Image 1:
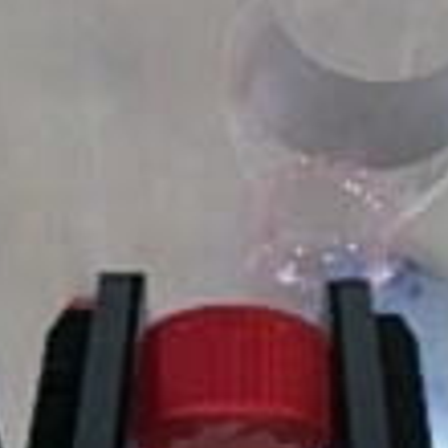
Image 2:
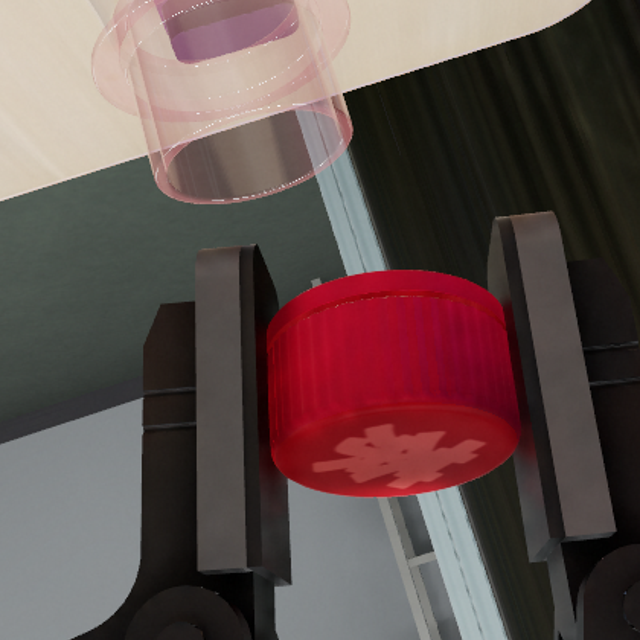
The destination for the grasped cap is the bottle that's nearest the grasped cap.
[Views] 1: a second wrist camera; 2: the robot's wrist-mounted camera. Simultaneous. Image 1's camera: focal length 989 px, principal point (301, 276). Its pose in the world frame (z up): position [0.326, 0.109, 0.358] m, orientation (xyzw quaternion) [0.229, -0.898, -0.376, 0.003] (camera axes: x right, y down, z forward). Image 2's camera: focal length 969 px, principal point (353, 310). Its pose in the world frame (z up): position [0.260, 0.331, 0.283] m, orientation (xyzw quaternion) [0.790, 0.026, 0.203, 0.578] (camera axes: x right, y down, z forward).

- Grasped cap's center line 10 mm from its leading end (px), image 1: (233, 408)
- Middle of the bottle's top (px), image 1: (311, 284)

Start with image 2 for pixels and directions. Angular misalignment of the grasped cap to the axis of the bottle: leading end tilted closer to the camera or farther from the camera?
Farther

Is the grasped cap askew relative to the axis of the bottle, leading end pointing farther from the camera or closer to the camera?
Farther

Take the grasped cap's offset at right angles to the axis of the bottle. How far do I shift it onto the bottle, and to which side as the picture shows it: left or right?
8.8 mm to the left

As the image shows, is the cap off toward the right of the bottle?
Yes
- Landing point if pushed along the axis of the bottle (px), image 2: (330, 160)
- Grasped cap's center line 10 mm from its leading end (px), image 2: (392, 408)
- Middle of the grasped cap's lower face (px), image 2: (385, 333)
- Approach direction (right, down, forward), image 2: [-0.29, -0.92, 0.25]
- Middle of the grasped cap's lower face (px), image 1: (234, 347)
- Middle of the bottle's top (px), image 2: (256, 159)
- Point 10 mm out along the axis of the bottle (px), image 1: (301, 324)

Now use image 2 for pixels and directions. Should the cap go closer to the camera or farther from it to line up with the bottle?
Closer

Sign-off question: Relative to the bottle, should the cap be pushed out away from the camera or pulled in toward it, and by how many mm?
In toward the camera, 7.1 mm
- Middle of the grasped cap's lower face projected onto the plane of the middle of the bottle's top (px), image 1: (264, 246)
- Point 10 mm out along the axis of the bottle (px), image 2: (278, 233)

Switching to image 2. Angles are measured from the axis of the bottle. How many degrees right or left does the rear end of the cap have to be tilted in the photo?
11° right.
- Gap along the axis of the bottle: 24.0 mm

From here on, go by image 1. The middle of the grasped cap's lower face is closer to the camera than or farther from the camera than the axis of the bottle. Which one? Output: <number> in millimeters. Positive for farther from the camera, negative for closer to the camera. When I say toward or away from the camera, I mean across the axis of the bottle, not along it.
-5.9
